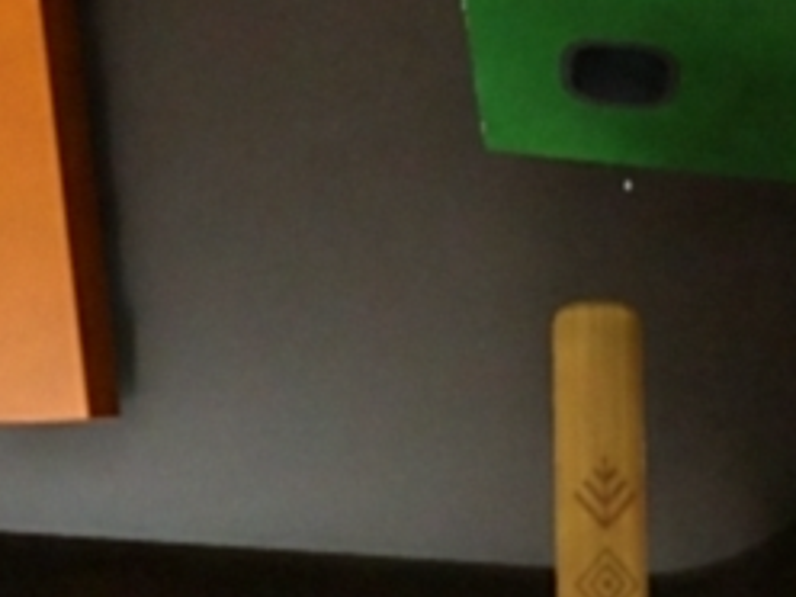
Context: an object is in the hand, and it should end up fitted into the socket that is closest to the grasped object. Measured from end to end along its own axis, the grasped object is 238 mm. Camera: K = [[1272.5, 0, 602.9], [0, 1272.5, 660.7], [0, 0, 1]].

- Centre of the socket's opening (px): (619, 76)
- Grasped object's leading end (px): (597, 312)
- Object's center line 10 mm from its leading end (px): (599, 435)
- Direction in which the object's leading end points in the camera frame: [-0.02, -1.00, 0.09]
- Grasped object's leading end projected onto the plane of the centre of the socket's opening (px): (620, 95)
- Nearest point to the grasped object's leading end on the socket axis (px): (595, 298)
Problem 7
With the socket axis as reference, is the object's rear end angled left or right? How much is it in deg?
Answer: 7 degrees right
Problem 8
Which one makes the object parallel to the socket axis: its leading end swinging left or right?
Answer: Right
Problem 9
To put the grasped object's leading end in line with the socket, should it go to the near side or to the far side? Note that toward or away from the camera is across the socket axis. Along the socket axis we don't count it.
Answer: Near side
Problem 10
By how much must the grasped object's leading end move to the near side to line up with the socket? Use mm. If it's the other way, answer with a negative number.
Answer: 2.9
